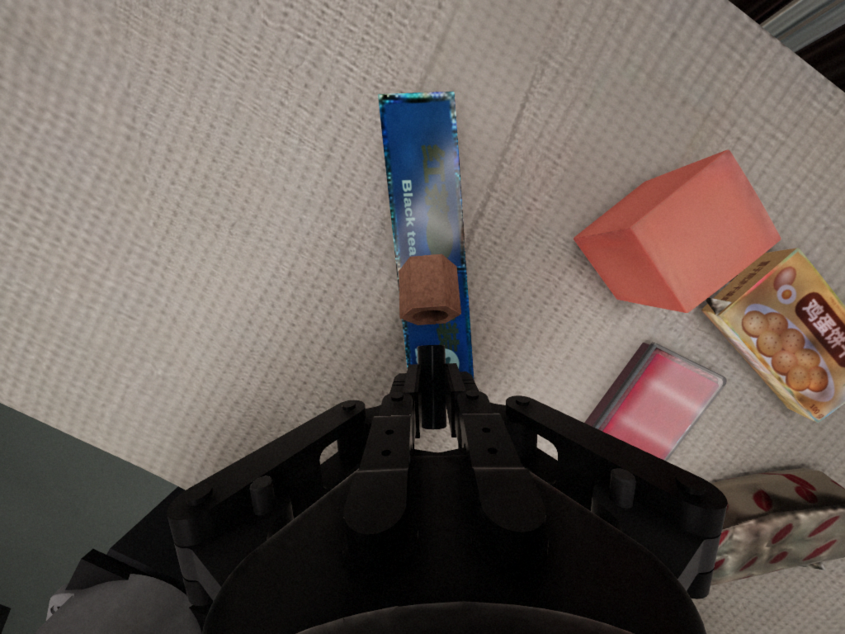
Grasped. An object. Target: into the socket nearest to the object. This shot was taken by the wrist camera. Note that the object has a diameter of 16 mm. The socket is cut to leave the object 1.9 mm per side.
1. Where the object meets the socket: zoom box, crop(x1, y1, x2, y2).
crop(300, 250, 500, 450)
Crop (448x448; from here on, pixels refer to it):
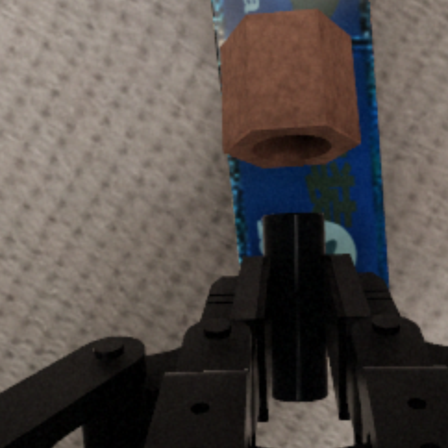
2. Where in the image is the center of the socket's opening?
[291, 148]
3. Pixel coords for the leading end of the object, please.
[293, 214]
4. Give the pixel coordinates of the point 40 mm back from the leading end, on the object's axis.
[299, 378]
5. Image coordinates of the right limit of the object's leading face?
[324, 213]
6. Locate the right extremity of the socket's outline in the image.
[331, 146]
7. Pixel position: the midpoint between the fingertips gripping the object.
[297, 303]
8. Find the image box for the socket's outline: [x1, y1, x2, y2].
[251, 134, 331, 161]
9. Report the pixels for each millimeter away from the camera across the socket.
1.3
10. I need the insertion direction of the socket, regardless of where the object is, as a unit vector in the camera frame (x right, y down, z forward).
[-0.05, -0.94, 0.33]
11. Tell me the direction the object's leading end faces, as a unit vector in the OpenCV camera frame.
[-0.03, -0.98, 0.18]
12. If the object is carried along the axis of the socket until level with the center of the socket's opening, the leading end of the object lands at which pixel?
[290, 162]
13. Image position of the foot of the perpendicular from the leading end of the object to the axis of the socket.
[295, 204]
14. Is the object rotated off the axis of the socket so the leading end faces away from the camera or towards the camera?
Towards
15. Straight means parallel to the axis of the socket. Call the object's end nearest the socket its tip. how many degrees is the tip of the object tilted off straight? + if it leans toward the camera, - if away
+9°
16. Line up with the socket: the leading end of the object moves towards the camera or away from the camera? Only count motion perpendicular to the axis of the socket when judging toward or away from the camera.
Towards
